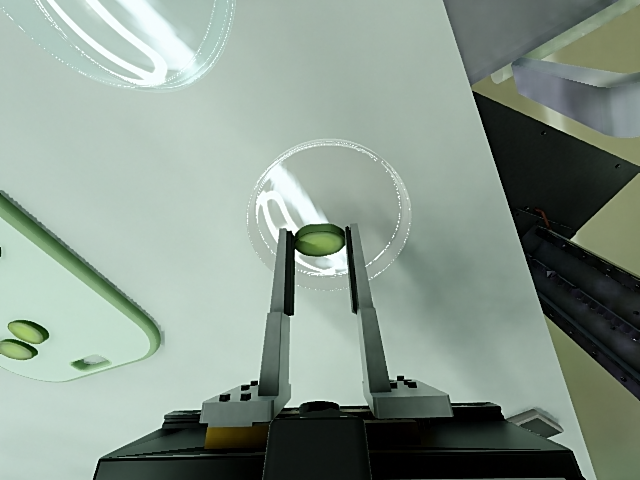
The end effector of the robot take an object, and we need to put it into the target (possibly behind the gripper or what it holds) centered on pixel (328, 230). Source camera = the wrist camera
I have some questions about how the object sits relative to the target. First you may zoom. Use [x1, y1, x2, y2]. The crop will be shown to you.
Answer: [140, 60, 470, 390]
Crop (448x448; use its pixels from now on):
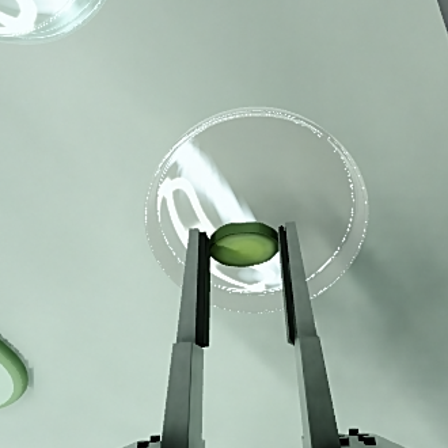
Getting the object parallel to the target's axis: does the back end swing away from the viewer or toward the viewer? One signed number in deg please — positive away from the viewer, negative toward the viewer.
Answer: -28
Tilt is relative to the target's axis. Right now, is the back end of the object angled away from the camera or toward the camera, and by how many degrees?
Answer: Away from the camera, 28 degrees
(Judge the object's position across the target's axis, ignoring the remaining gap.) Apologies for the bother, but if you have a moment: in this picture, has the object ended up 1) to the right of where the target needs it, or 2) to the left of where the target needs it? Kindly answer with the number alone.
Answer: 2
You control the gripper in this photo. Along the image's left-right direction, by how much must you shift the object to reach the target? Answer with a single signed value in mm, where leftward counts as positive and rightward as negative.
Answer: -5.6 mm
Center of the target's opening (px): [255, 231]
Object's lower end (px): [244, 241]
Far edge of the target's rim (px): [257, 311]
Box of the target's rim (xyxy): [147, 117, 364, 310]
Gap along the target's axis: 7.6 mm
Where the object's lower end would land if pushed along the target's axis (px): [244, 233]
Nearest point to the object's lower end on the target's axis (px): [256, 239]
